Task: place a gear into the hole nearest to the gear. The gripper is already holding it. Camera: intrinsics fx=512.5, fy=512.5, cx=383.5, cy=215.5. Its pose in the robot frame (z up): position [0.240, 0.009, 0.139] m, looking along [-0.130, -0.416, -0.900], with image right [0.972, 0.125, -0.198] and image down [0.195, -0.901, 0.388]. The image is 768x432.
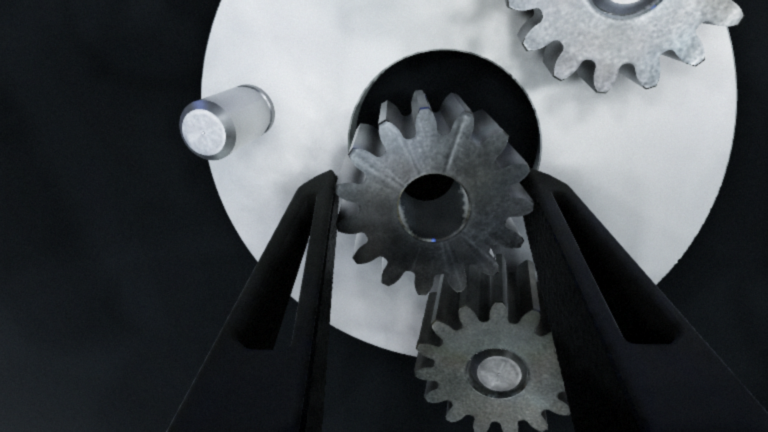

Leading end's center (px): [426, 173]
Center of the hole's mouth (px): [441, 149]
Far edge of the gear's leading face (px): [400, 244]
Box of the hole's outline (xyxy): [350, 50, 540, 235]
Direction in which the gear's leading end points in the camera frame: [0.02, -0.36, 0.93]
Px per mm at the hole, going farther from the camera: 3.7
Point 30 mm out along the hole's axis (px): [427, 188]
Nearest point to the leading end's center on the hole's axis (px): [439, 155]
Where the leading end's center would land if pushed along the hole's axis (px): [428, 166]
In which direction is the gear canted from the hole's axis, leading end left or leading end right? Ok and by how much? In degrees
9 degrees left
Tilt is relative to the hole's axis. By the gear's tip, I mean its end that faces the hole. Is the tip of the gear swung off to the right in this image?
No.
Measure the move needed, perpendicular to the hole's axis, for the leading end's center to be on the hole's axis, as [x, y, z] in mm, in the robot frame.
[2.5, 5.2, 0.0]
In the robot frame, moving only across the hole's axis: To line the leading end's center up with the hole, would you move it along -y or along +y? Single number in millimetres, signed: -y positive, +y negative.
-5
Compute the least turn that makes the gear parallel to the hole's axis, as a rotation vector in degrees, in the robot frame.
[4, -10, 0]
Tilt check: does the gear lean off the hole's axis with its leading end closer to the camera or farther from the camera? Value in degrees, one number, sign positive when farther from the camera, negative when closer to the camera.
5
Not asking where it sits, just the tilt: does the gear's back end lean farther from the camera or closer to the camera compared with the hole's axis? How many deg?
5 degrees closer
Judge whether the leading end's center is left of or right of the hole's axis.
Left
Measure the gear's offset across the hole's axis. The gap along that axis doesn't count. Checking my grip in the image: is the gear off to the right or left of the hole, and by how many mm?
Left, 1 mm
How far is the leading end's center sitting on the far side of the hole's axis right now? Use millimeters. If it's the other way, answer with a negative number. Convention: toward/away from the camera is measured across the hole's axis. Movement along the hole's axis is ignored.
6
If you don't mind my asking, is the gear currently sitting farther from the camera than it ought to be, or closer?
farther
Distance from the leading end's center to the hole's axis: 6 mm
